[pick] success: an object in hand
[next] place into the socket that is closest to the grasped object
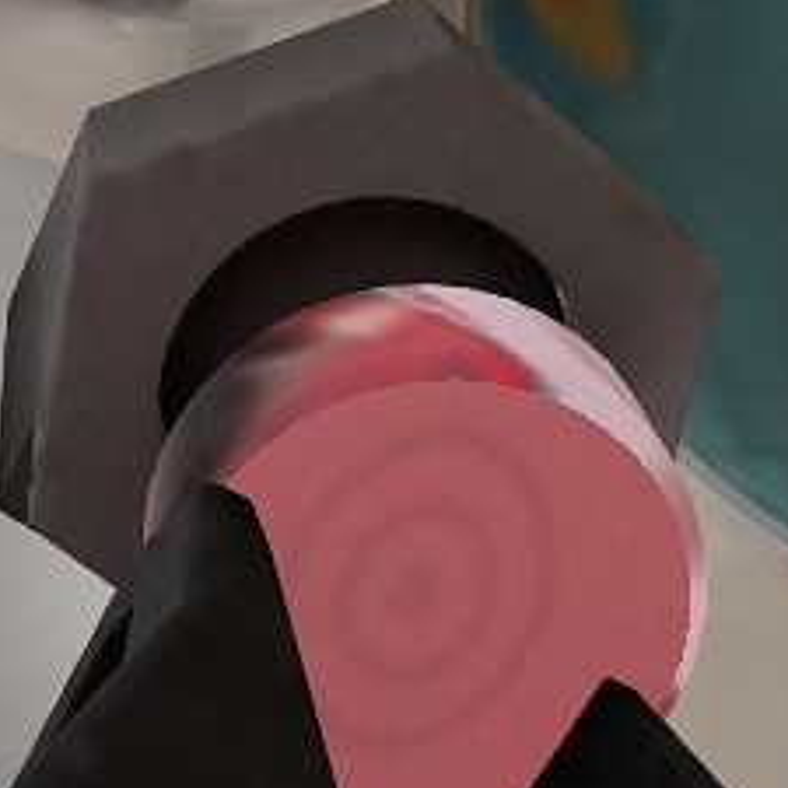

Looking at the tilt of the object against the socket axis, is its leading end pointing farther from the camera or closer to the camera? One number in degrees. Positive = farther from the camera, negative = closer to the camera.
0
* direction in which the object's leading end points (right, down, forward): [-0.10, -0.29, 0.95]
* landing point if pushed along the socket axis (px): [353, 352]
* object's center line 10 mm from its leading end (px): [420, 574]
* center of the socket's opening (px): [375, 402]
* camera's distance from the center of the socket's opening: 22.7 cm
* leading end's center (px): [404, 521]

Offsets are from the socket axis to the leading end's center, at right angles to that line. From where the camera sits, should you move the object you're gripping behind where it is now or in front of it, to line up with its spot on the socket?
Behind

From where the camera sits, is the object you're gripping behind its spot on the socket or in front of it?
In front

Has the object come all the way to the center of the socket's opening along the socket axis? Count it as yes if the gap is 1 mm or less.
no
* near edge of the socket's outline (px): [315, 206]
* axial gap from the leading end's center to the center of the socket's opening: 40.3 mm
